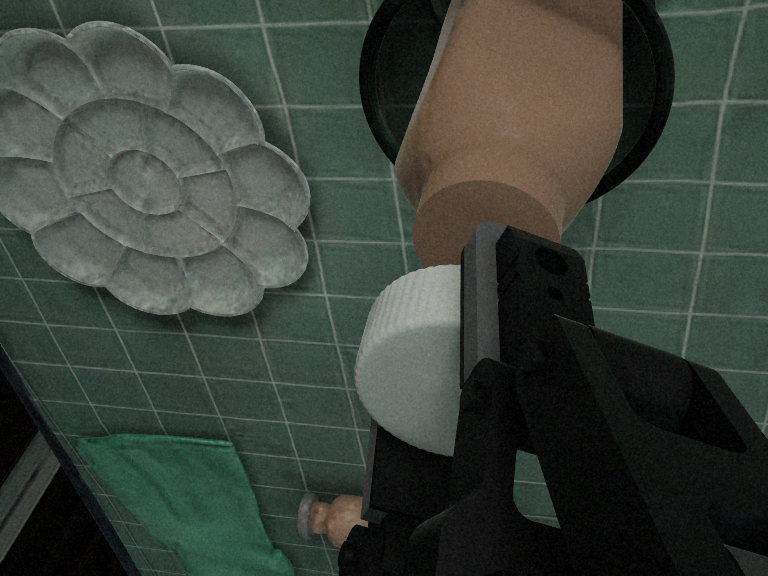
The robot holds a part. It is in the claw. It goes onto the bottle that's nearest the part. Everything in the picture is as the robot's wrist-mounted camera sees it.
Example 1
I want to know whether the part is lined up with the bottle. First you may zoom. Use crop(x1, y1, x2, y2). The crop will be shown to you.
crop(290, 60, 640, 410)
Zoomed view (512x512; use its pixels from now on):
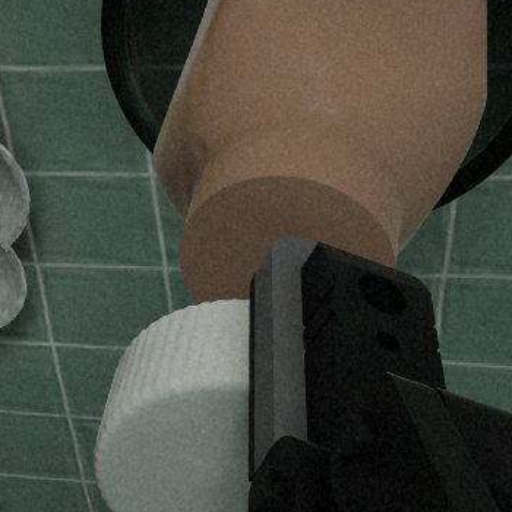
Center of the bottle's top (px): (285, 266)
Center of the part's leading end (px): (254, 409)
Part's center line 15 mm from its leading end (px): (240, 487)
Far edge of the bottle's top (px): (269, 344)
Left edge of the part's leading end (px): (113, 382)
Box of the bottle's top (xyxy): [178, 175, 396, 347]
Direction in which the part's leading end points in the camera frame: [0.20, -0.65, 0.73]
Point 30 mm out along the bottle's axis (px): (259, 399)
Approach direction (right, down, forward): [0.21, -0.67, 0.71]
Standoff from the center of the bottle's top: 30 mm
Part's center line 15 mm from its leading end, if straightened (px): (238, 489)
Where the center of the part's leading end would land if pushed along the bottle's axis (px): (280, 276)
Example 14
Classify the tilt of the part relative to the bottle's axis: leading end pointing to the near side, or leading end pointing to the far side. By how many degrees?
Far side, 1.3°
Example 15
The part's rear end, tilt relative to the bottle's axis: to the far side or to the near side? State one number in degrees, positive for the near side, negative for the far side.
1.3
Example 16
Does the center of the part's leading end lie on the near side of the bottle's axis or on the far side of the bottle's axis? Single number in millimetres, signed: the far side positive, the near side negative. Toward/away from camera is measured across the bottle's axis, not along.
2
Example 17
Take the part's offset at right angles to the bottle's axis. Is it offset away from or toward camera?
Away
